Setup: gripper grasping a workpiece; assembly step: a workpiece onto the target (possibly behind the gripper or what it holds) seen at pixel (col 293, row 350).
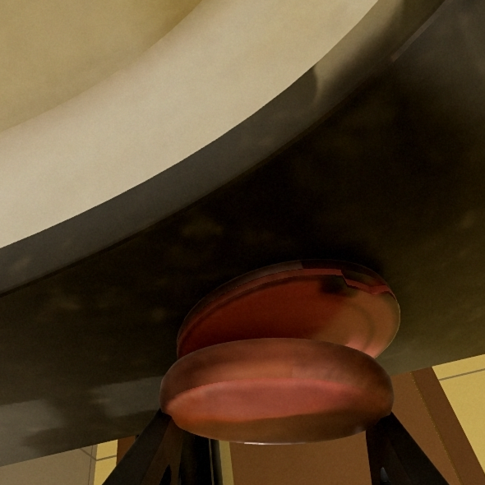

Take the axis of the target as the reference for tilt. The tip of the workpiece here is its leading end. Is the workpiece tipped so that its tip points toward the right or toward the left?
Its tip points toward the right.

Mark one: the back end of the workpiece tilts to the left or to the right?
left

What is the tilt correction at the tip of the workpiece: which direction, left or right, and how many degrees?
Left, 12°

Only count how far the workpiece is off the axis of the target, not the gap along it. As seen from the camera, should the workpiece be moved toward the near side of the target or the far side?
far

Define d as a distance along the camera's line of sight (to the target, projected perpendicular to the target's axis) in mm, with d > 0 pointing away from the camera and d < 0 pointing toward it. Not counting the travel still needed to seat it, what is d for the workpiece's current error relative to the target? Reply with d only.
-5

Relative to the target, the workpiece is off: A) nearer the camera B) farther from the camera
A

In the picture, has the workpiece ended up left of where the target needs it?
Yes

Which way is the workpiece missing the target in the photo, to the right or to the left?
It's missing it to the left.

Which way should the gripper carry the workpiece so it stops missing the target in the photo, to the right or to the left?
It should carry it to the right.

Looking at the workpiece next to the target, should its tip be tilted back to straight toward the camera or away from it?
Its tip should be tilted back away from the camera.

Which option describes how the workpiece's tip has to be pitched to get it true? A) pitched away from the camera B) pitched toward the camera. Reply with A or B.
A
